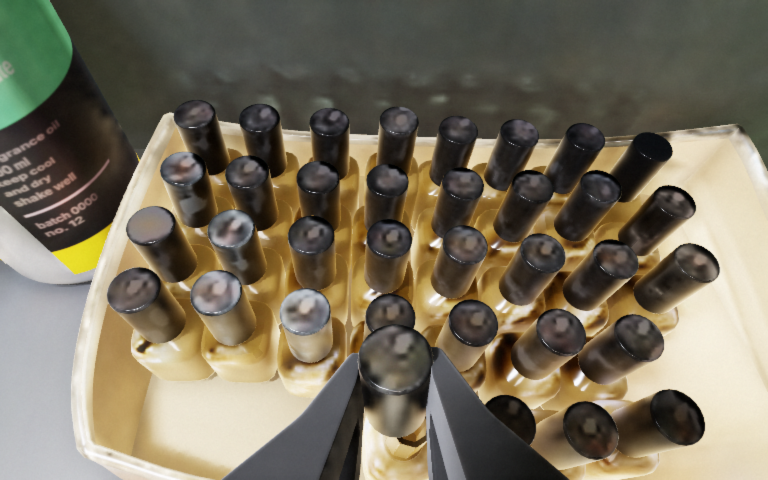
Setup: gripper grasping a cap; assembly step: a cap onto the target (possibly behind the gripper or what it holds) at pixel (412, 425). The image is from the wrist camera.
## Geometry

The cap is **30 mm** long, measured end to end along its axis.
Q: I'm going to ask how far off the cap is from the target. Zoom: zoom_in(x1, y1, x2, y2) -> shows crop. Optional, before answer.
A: zoom_in(310, 330, 460, 480)
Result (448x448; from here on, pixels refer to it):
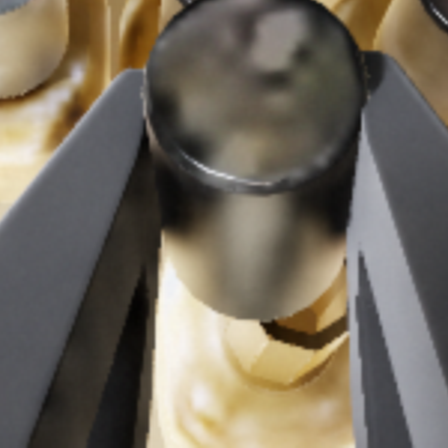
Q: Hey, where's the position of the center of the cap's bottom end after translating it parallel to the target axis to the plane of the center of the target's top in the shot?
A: [241, 265]
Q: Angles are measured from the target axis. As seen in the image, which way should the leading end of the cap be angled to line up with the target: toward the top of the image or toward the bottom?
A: top
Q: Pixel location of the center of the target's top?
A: [305, 284]
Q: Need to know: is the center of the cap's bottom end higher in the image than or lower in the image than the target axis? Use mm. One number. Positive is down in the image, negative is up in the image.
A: -1.6
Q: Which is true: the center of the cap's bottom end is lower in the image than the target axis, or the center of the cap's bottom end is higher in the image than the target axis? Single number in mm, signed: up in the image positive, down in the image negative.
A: 1.6
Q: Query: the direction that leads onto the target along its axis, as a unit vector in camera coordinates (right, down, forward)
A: [-0.07, 0.51, 0.86]
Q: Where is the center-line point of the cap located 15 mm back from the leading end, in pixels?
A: [255, 160]
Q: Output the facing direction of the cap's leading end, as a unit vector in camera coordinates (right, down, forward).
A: [0.02, 0.62, 0.78]
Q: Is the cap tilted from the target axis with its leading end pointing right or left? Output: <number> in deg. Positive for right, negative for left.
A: 5
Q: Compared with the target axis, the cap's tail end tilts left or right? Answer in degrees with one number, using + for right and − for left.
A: -5
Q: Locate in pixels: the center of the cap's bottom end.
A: [256, 229]
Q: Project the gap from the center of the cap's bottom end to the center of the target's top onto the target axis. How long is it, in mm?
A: Can't tell exactly when looking along the axis: about 3 to 19 mm. A look from the side would settle it.
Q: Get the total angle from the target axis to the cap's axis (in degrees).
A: 9
